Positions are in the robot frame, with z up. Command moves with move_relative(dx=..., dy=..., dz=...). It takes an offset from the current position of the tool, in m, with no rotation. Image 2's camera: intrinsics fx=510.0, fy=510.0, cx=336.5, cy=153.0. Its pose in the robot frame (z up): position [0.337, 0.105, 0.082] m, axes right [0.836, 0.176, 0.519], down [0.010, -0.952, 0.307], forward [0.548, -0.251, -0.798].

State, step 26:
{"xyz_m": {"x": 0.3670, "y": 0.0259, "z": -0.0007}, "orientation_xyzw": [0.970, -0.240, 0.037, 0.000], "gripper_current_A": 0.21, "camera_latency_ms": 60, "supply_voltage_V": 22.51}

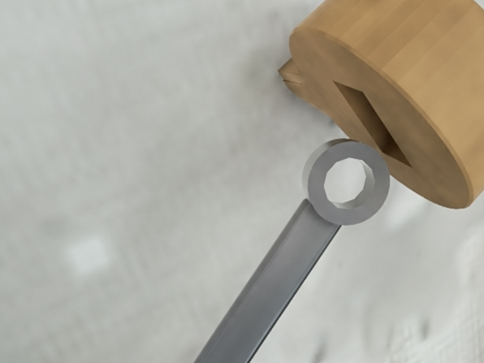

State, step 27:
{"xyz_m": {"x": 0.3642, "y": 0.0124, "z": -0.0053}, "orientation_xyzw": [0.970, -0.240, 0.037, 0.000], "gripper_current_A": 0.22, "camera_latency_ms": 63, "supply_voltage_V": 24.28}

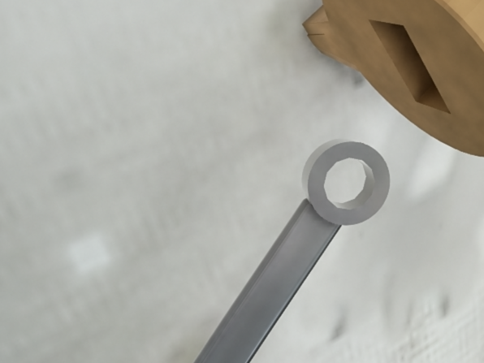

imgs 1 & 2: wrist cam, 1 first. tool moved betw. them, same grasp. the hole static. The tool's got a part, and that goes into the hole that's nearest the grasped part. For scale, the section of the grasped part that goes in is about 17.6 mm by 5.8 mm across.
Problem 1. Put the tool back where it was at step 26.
move_relative(dx=0.0028, dy=0.0135, dz=0.0046)
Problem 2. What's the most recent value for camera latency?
63 ms
